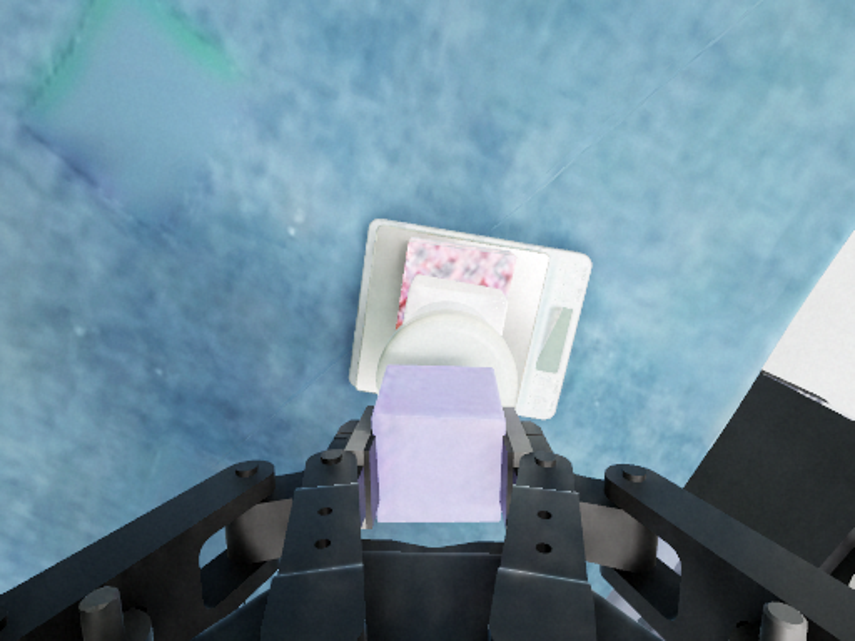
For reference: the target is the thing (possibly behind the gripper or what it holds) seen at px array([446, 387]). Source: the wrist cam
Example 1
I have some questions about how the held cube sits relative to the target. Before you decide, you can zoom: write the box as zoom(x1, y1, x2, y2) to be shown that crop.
zoom(330, 230, 620, 520)
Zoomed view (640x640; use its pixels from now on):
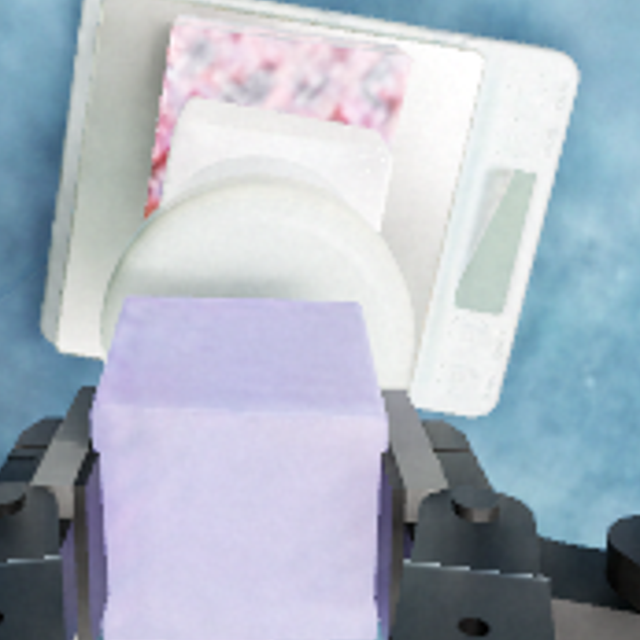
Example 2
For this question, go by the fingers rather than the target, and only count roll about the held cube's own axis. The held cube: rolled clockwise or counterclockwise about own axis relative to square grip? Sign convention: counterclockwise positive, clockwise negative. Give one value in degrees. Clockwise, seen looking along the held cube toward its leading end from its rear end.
1
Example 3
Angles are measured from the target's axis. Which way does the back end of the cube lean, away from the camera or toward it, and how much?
Away from the camera, 6 degrees.
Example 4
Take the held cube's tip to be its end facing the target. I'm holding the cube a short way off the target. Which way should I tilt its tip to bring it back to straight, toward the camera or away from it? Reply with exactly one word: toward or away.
away
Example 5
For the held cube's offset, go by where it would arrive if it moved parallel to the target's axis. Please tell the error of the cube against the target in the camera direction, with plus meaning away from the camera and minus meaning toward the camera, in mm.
+3.3 mm
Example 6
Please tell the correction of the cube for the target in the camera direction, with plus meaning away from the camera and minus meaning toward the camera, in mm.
-3.3 mm
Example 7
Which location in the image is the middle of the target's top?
[256, 347]
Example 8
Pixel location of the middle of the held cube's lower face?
[243, 394]
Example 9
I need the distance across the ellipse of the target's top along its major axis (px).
288 px
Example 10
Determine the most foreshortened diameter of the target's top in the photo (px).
266 px
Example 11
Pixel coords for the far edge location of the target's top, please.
[254, 477]
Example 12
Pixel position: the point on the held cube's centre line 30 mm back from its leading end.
[241, 510]
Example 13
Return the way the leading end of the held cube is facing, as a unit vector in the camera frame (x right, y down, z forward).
[0.04, -0.34, 0.94]
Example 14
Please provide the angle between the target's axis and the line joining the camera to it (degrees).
22°
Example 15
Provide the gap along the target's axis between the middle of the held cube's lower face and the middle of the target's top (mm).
12.1 mm
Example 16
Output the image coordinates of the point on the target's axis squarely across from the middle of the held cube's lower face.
[256, 375]
